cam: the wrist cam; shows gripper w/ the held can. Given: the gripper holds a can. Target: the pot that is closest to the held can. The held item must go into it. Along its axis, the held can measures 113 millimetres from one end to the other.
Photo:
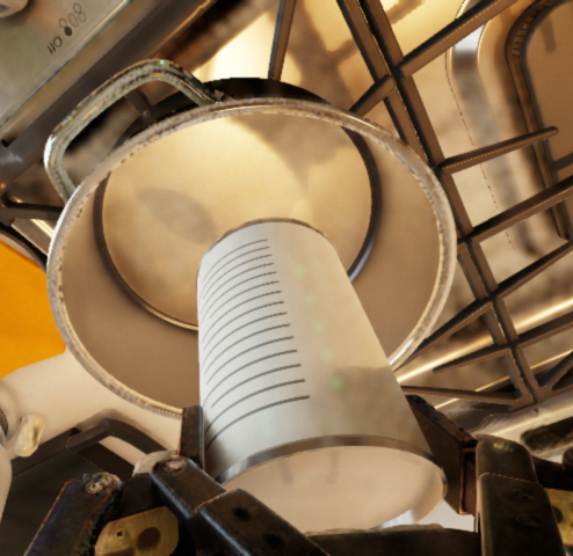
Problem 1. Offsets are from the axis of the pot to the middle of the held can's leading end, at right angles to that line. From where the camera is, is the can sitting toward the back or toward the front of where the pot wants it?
front

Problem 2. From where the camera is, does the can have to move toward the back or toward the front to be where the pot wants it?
back

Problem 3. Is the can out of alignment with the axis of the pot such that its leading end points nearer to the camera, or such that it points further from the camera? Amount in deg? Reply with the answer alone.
3° nearer

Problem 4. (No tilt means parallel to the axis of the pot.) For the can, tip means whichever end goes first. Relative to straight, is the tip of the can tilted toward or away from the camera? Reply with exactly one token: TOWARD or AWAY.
TOWARD

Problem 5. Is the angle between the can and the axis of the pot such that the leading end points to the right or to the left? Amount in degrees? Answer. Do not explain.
1° right
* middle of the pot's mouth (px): (251, 308)
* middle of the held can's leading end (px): (267, 279)
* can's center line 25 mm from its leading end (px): (275, 313)
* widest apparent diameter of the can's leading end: 146 px
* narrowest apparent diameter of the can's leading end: 111 px
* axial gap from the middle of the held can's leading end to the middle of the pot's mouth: 4.9 mm
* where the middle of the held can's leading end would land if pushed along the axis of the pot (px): (266, 274)
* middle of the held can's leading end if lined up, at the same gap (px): (252, 314)
